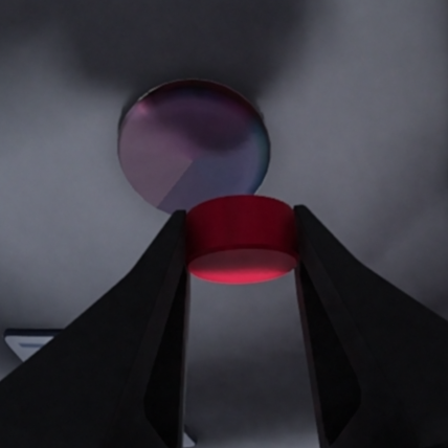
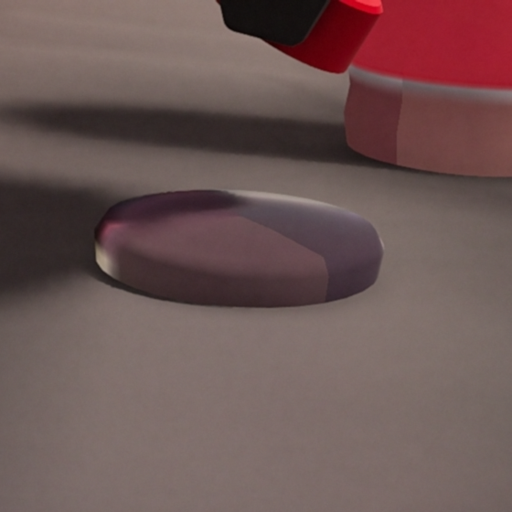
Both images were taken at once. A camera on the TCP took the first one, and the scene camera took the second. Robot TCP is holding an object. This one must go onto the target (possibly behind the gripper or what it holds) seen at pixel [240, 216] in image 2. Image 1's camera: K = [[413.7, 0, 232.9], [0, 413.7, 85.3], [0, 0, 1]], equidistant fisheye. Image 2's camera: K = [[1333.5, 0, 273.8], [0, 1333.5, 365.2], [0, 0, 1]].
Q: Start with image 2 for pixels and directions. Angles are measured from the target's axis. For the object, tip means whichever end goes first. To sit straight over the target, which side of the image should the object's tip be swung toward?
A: Right

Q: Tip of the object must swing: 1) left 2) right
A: 2

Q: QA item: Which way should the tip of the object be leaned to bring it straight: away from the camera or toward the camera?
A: The tip should be leaned 8.3° toward the camera.

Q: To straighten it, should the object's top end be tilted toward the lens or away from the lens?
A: Away from the lens, 8.3 degrees.

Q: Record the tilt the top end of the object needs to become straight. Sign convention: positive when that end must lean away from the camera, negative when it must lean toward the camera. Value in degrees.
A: 8.3°

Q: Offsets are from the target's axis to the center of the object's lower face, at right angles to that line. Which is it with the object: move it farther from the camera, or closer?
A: Move it closer to the camera, 15 mm.

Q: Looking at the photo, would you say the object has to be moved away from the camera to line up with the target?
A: No

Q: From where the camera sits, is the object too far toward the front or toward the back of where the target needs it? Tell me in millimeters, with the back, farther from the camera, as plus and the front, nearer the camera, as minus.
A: +15 mm

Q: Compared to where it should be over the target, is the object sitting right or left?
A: right

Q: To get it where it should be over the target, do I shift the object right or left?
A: left
